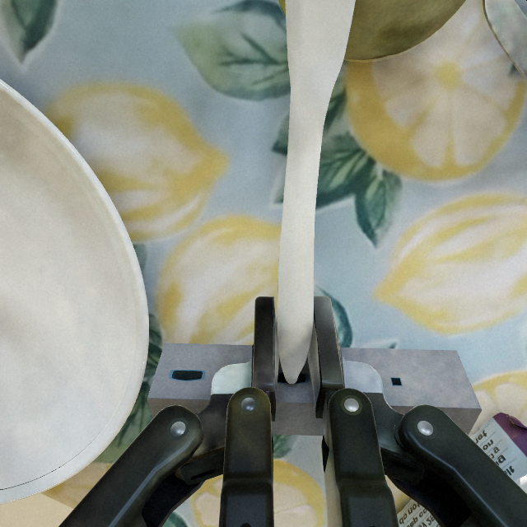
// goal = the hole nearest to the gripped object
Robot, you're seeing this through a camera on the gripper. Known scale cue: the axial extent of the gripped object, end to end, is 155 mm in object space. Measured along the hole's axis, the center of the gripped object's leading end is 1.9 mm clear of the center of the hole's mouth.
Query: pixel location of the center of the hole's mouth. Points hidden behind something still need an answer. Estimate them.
(290, 378)

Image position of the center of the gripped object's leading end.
(291, 381)

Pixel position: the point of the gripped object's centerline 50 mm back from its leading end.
(298, 268)

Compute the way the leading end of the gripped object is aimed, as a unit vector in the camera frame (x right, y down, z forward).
[-0.01, 0.85, 0.53]

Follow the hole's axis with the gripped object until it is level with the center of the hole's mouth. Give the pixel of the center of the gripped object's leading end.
(291, 384)

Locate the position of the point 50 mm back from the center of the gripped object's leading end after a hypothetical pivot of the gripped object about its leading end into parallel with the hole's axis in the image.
(295, 277)

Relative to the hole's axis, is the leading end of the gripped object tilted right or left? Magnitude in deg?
Left, 1 deg

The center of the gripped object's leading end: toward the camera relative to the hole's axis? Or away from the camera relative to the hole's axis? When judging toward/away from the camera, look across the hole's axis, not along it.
Toward

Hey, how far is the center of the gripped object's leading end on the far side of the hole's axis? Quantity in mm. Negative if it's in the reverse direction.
-2.6

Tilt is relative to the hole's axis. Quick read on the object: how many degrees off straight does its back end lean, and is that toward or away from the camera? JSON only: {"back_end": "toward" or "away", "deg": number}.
{"back_end": "away", "deg": 5}

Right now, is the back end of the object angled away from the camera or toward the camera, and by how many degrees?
Away from the camera, 5 degrees
